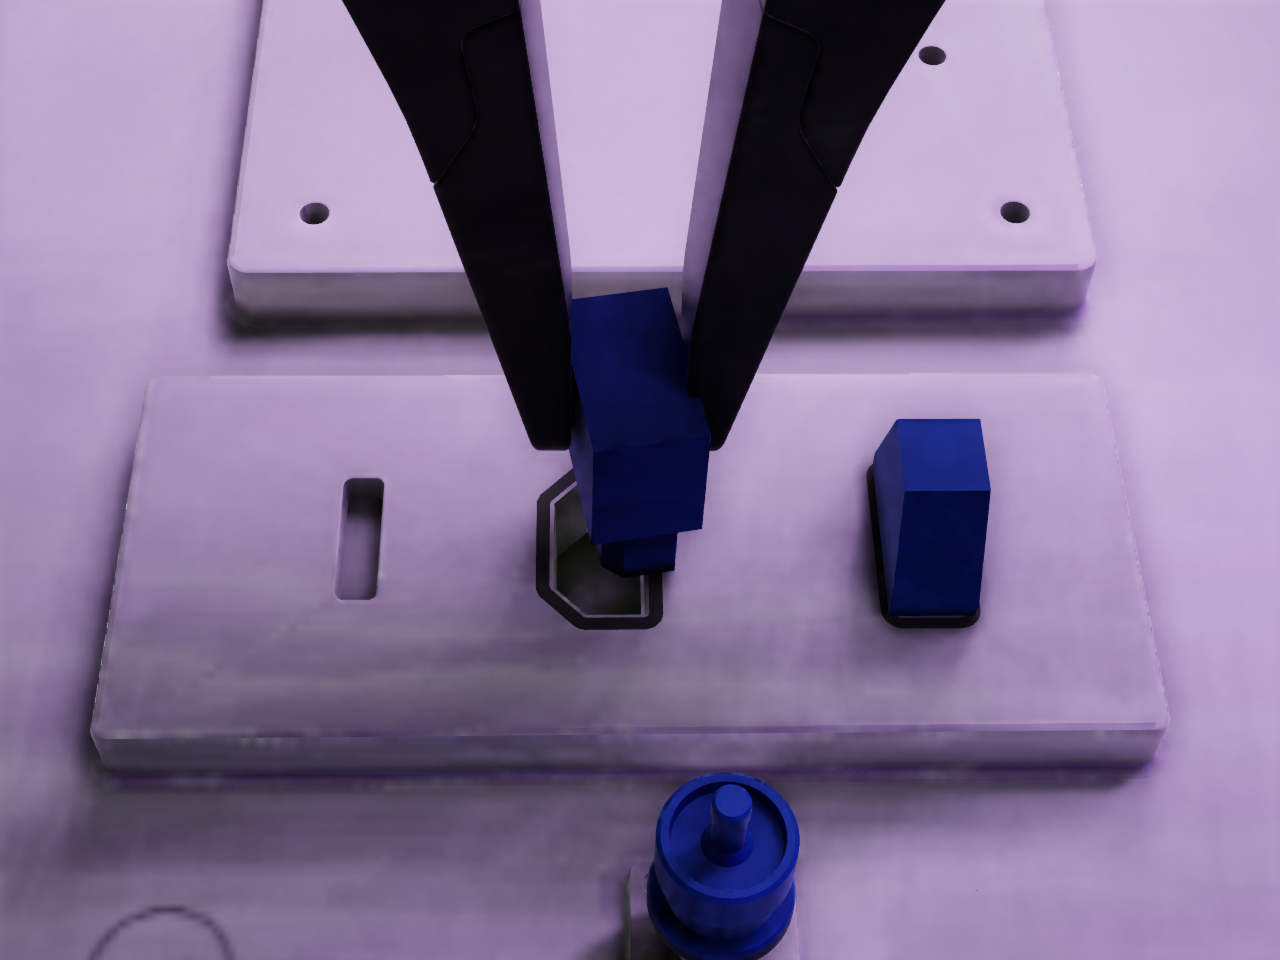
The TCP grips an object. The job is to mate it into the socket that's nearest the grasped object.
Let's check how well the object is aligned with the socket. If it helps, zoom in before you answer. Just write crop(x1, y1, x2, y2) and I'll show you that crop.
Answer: crop(420, 260, 860, 700)
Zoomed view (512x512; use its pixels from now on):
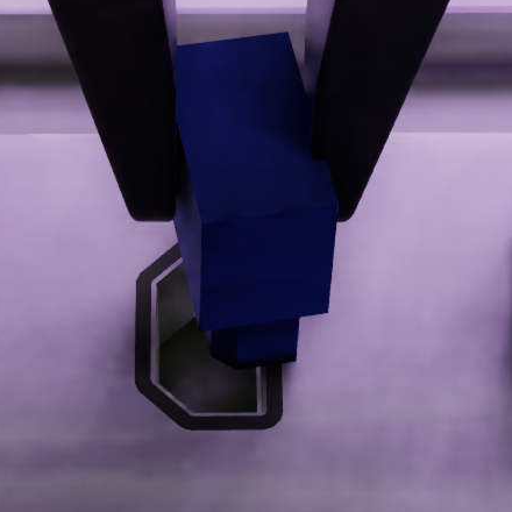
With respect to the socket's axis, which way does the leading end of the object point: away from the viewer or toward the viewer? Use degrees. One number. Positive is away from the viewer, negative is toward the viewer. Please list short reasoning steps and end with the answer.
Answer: If it were straight, the object would be seen about 34° from end-on
It's seen about 37° from end-on
Its top leans 37 - 34 = 3° away from the viewer, so its leading end points toward the viewer
So: -3
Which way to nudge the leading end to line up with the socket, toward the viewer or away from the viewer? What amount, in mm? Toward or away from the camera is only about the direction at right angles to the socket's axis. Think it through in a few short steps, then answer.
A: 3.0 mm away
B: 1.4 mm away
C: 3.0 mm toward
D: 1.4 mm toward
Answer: Leading end at [238, 299], socket at [207, 329]
Gap along the axis ≈ 0.7 mm
Pushed straight in, it lands at [238, 303]
Its miss has a component of 25.6 px away from the viewer
Scale that way ≈ 8.43 px/mm
Offset = 25.6 / 8.43 = 3.0 mm
So: C
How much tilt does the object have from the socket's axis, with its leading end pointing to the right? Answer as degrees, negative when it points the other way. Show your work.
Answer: Leading end at [238, 299]
20 mm back along its center line: [244, 167]
If it were straight, that would be at [241, 176]
The difference has a component of 3.4 px to the right
At about 10.92 px/mm, that's 3.4 / 10.92 = 0.3 mm
Its top leans asin(0.3 / 20) = 1° that way, so its leading end points to the left
So: -1
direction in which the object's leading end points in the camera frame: [-0.03, 0.62, 0.78]
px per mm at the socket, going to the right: 10.2
